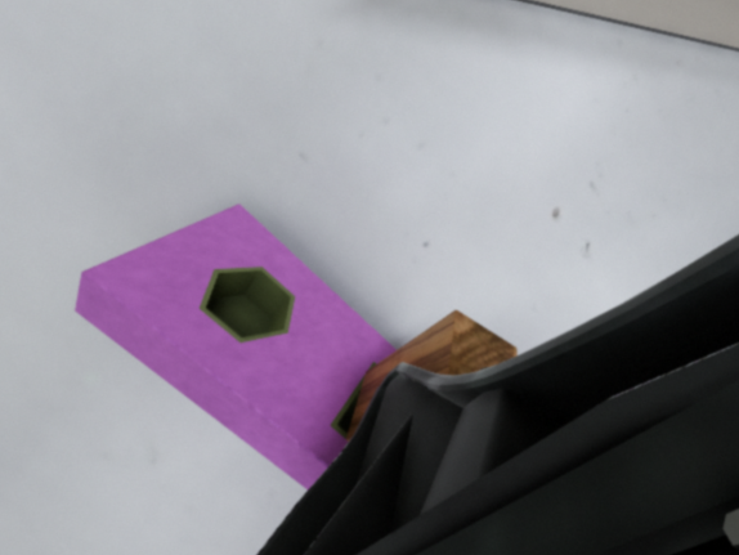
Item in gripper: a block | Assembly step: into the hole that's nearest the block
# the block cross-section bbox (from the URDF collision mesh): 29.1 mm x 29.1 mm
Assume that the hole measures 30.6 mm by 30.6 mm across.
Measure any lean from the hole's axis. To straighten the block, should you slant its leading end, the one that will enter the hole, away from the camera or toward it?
toward
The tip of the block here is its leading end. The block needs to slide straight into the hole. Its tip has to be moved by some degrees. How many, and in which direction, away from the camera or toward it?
3 degrees, toward the camera.
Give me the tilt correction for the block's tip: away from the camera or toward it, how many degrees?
Toward the camera, 3°
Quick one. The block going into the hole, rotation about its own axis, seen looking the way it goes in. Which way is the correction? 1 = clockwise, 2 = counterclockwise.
1
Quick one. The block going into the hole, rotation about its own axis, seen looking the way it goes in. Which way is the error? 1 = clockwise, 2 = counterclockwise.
2
